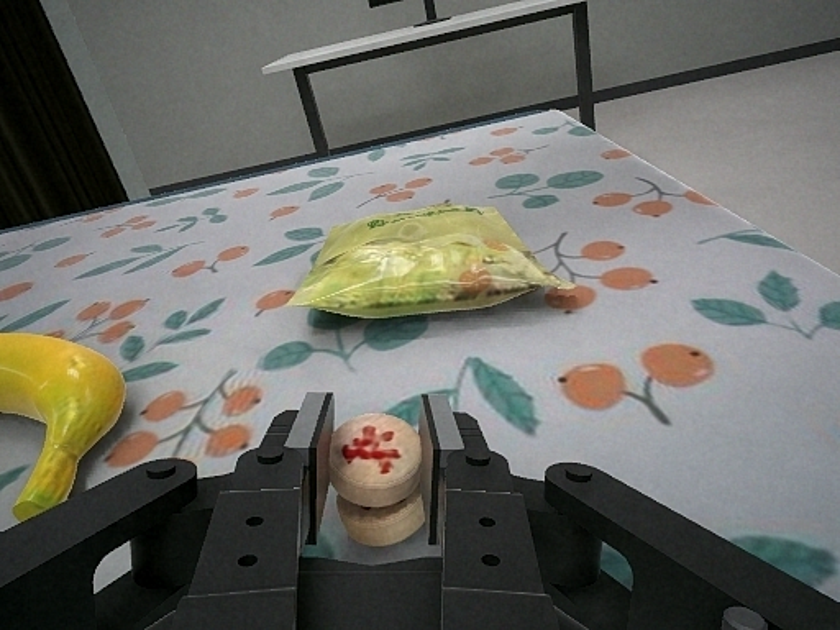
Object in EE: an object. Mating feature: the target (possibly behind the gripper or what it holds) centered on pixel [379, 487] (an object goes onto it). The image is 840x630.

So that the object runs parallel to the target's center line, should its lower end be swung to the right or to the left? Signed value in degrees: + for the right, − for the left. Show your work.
Lower end at [375, 470]
10 mm back along its center line: [375, 444]
If it were straight, that would be at [366, 441]
The difference has a component of 8.4 px to the right
At about 3.96 px/mm, that's 8.4 / 3.96 = 2.1 mm
Its tail end leans asin(2.1 / 10) = 12° that way, so its lower end points to the left
Answer: 12
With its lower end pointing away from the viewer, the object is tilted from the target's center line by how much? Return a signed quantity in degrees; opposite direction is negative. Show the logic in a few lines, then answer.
Lower end at [375, 470]
10 mm back along its center line: [375, 444]
If it were straight, that would be at [366, 441]
The difference has a component of 4.7 px toward the viewer
At about 2.45 px/mm, that's 4.7 / 2.45 = 1.9 mm
Its tail end leans asin(1.9 / 10) = 11° that way, so its lower end points away from the viewer
Answer: 11
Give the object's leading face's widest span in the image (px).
94 px
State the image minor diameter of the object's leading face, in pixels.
74 px
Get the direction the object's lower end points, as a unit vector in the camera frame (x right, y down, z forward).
[-0.06, 0.81, 0.58]
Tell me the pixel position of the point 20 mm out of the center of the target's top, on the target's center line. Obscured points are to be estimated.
[361, 429]
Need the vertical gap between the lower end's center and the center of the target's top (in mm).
6.2 mm
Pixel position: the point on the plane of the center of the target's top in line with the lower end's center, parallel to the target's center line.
[380, 487]
